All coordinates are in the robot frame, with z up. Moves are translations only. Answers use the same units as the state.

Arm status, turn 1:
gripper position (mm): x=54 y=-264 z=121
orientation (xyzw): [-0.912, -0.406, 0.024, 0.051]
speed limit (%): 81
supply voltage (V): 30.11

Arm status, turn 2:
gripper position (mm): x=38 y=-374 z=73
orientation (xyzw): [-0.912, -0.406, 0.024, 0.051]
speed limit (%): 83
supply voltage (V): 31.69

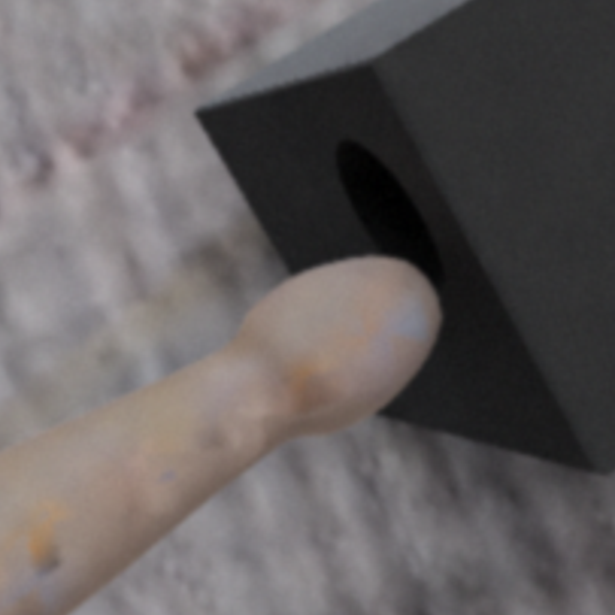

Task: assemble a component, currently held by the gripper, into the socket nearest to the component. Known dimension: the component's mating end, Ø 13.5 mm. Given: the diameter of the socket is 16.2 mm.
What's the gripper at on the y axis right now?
-374 mm
